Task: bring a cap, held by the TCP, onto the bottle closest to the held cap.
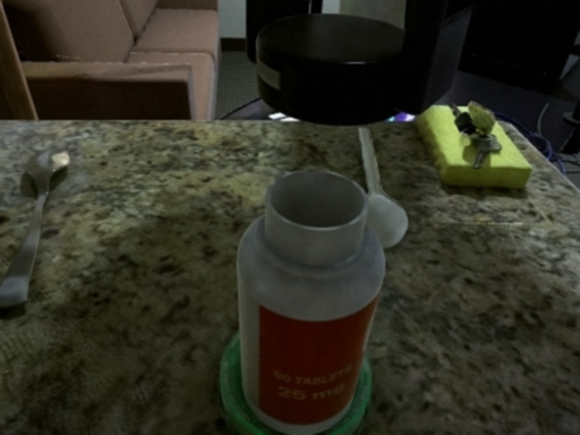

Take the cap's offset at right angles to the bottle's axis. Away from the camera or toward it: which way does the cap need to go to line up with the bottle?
toward
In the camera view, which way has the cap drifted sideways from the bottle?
To the right
